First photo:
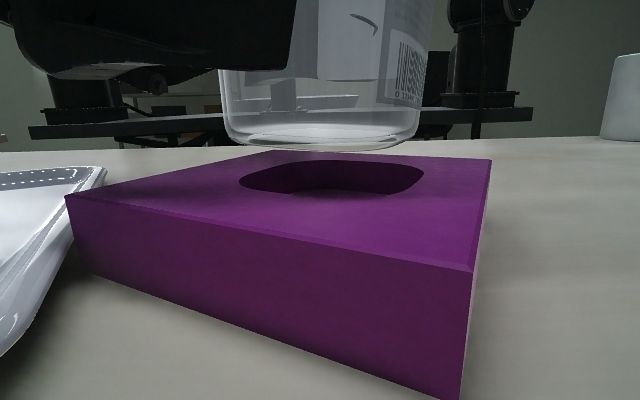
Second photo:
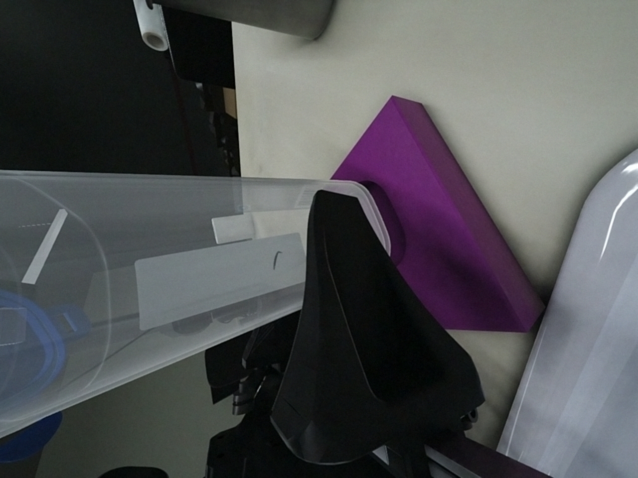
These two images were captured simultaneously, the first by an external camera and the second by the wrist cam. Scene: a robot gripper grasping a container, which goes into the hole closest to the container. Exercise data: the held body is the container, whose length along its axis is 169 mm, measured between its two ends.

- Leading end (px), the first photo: (324, 139)
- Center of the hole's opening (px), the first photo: (333, 174)
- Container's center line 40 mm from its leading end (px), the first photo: (325, 15)
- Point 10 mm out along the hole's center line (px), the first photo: (332, 147)
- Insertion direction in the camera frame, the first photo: [0.03, 0.96, 0.27]
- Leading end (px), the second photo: (351, 234)
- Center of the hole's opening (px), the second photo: (362, 231)
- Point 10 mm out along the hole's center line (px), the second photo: (351, 233)
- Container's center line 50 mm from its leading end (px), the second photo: (278, 248)
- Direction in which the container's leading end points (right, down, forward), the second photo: [0.86, -0.16, 0.49]
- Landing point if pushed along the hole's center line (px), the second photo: (366, 231)
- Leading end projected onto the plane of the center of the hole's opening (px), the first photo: (325, 175)

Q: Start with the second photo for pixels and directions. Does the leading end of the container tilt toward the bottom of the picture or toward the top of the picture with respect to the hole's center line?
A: Down

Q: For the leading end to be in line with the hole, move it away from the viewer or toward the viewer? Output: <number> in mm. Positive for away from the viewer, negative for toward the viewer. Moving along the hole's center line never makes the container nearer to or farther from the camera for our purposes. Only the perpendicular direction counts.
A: 4.2

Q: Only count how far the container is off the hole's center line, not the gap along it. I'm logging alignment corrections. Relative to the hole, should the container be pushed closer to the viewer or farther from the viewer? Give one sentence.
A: It should be pushed farther from the viewer.

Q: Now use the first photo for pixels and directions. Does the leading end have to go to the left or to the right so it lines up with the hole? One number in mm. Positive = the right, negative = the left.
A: 3.1

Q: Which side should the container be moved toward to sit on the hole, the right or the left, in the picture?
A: right
